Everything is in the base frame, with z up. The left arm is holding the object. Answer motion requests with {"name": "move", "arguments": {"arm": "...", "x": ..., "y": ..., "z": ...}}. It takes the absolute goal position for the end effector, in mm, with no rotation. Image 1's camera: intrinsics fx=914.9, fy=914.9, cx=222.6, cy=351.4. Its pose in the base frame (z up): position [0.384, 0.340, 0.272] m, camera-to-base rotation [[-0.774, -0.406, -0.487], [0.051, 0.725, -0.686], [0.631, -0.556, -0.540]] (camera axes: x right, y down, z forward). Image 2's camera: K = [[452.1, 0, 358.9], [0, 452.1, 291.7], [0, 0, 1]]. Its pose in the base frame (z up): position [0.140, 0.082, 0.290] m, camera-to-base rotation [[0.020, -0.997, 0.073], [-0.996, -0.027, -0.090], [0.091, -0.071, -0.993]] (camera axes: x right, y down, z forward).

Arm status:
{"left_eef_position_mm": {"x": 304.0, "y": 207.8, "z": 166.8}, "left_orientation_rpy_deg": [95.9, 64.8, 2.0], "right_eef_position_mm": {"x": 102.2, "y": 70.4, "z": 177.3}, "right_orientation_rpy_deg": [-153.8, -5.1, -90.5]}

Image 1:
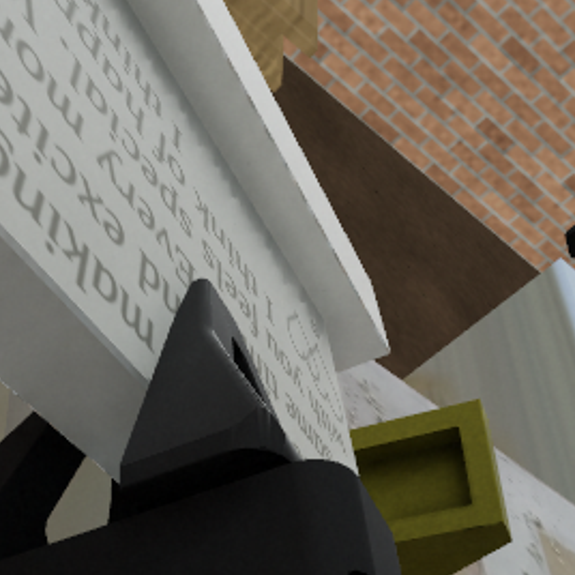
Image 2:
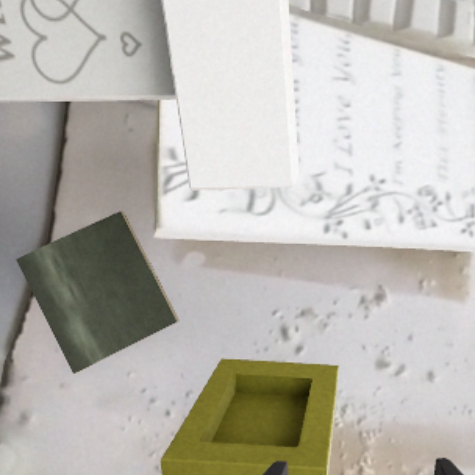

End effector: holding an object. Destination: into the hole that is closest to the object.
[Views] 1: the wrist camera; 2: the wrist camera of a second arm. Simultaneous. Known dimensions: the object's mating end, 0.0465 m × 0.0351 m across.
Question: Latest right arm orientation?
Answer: [-153.8, -5.1, -90.5]

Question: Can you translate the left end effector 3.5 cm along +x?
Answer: {"name": "move", "arguments": {"arm": "left", "x": 339.0, "y": 207.8, "z": 166.8}}

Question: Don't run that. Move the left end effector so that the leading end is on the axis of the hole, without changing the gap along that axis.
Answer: {"name": "move", "arguments": {"arm": "left", "x": 303.0, "y": 205.4, "z": 168.9}}
